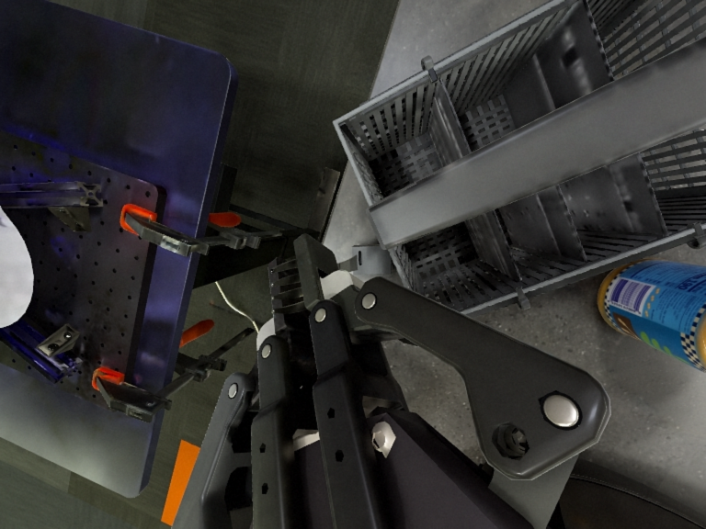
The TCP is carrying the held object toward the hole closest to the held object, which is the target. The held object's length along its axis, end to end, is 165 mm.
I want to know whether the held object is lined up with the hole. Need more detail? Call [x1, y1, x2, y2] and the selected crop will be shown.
[300, 220, 400, 320]
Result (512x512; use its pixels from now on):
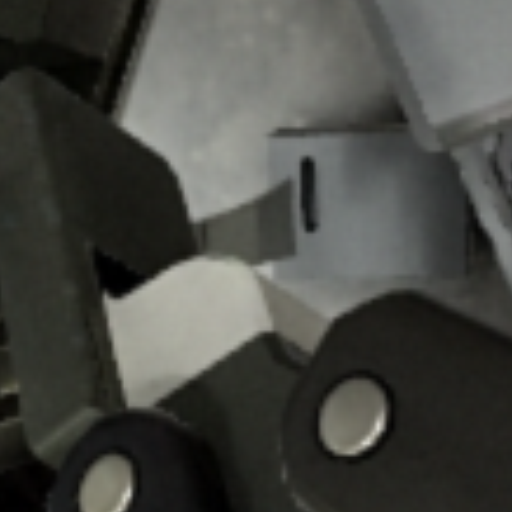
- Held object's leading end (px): (290, 217)
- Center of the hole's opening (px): (308, 194)
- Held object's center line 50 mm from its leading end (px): (233, 235)
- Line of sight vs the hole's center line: 10 deg
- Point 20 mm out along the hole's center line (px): (294, 208)

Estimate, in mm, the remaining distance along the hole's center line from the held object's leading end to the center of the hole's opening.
Can't tell exactly when looking along the axis: about 17 to 47 mm. A side view would settle it.
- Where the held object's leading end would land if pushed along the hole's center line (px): (310, 197)

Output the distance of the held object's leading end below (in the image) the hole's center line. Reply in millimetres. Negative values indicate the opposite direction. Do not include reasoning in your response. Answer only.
0.5

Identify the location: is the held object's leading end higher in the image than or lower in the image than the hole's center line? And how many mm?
Lower, 0.5 mm

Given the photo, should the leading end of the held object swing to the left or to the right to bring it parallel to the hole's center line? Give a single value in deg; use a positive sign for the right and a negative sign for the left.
-1

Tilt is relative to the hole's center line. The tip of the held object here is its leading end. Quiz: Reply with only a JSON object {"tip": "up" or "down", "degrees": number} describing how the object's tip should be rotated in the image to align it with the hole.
{"tip": "up", "degrees": 5}
